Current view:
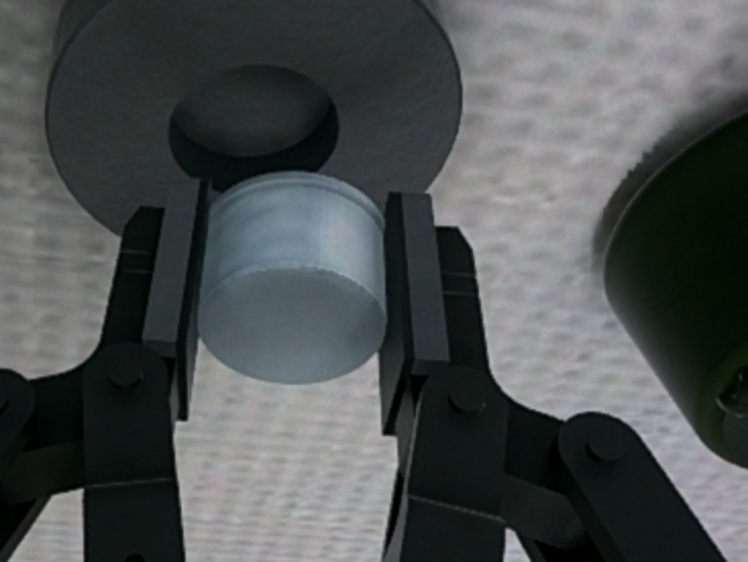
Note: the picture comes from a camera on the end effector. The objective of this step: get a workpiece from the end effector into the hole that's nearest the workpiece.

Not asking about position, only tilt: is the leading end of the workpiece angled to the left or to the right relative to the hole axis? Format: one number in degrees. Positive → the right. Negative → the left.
6
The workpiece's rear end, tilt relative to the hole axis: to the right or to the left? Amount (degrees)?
left, 6°
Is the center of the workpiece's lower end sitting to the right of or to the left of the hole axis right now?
right
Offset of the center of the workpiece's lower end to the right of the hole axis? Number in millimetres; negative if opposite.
5.7
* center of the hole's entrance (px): (253, 135)
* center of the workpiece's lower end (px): (293, 240)
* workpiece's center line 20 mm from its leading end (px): (290, 325)
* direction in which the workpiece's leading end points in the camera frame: [0.08, -0.74, 0.66]
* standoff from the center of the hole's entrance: 30.0 mm
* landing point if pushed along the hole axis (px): (281, 132)
